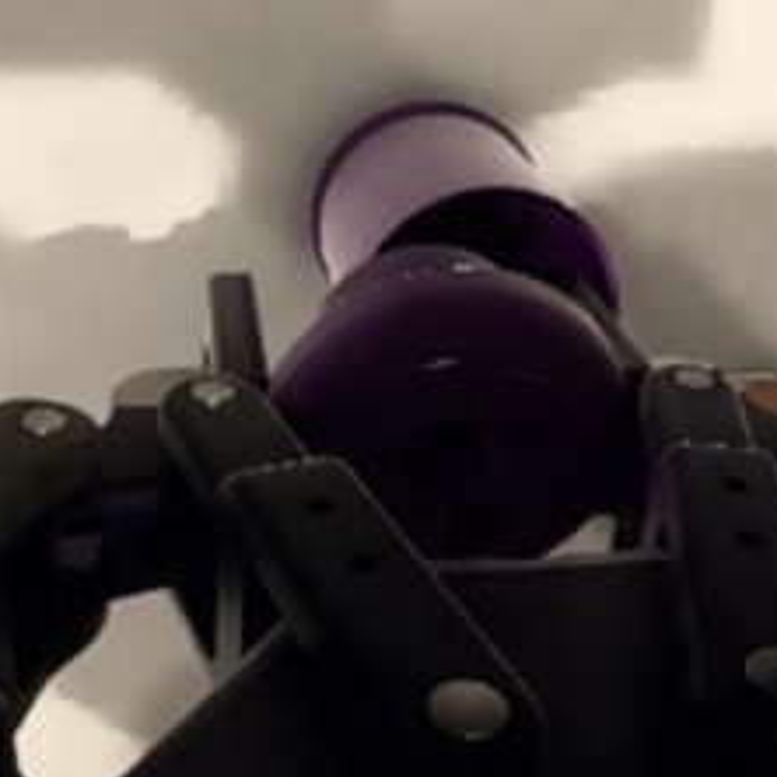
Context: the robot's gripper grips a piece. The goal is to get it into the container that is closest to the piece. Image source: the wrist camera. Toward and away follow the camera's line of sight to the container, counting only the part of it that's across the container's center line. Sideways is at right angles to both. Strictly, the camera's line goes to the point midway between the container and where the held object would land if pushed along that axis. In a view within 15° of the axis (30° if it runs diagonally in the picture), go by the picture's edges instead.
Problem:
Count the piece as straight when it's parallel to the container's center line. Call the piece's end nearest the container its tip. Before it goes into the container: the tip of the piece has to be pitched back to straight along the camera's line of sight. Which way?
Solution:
Away from the lens
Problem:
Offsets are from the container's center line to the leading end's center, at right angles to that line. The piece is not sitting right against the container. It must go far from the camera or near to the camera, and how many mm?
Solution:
Far from the camera, by 11 mm.
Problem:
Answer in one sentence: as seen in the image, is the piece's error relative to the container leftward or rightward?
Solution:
Its error is leftward.
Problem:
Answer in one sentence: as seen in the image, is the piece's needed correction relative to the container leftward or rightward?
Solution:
Its needed correction is rightward.
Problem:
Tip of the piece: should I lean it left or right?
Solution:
Left.
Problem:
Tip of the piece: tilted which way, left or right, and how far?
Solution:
6° to the right
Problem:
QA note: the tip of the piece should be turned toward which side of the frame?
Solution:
Left
